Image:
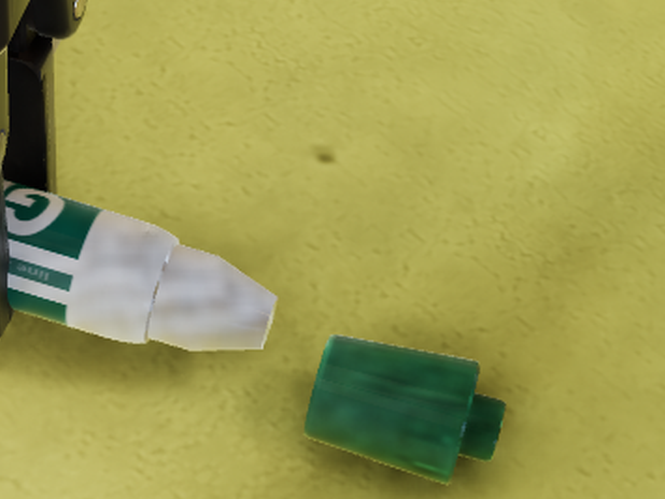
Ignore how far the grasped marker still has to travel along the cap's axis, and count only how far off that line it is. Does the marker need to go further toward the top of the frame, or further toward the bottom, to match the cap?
Further toward the bottom
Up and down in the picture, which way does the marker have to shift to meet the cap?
Down
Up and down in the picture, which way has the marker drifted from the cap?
Up
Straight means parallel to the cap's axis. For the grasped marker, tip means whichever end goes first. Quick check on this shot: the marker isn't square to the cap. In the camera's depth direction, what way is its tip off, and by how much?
Away from the camera, 2°
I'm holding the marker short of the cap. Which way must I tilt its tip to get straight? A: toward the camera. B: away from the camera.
A
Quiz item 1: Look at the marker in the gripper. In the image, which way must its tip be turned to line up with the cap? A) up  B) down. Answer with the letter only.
A
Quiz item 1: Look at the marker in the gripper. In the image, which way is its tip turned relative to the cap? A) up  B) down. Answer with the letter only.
B
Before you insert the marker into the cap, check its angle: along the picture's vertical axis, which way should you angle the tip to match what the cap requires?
Up
